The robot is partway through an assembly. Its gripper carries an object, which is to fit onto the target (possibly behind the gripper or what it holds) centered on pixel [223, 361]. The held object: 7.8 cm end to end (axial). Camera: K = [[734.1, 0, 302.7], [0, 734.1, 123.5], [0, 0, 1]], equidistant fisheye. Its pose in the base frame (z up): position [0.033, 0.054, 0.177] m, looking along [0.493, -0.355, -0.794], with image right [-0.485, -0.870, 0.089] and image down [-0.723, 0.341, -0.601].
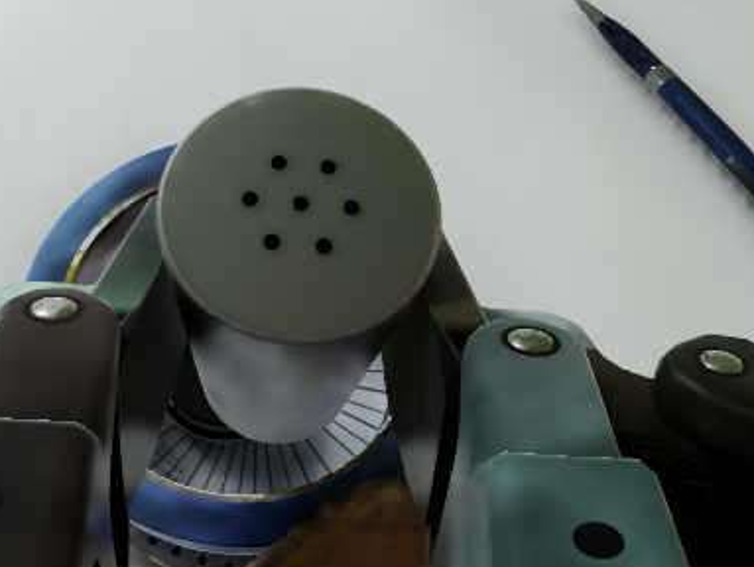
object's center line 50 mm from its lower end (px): [288, 289]
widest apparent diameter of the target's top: 133 px
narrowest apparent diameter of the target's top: 122 px
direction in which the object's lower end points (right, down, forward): [-0.07, 0.53, 0.84]
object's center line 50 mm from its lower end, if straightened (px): [296, 262]
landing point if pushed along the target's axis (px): [273, 385]
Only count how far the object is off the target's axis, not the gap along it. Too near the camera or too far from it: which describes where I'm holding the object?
Too near the camera.
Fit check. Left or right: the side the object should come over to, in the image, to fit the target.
Left
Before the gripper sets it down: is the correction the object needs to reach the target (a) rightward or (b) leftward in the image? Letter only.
b
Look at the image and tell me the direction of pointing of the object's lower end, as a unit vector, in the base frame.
[0.06, -0.06, -1.00]
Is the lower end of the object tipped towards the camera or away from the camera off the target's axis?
away
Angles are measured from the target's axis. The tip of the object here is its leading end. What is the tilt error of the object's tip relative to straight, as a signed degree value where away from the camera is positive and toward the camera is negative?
+5°
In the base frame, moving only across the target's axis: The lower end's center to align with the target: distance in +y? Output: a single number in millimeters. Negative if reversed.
7.3
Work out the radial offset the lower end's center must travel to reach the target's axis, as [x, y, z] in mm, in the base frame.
[10.0, 7.3, 0.0]
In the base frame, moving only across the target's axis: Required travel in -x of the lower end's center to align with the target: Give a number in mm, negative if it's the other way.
-10.0
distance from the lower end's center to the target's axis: 12.4 mm
